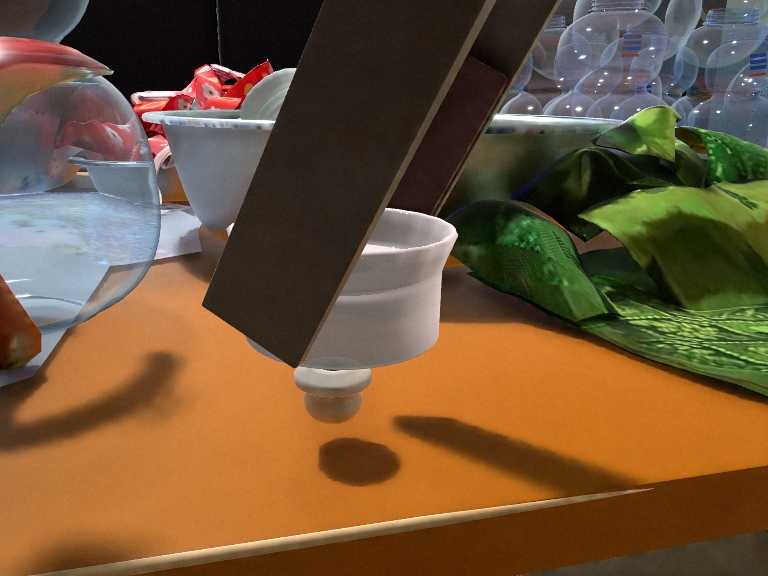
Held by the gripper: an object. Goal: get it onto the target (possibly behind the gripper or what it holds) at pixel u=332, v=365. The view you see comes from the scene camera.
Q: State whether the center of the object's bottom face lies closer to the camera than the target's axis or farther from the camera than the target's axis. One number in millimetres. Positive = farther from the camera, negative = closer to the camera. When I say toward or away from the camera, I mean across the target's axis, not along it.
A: 1
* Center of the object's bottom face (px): (342, 330)
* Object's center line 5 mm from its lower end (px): (342, 308)
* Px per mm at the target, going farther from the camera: 1.8
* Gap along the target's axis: 8 mm
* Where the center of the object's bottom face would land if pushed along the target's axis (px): (342, 363)
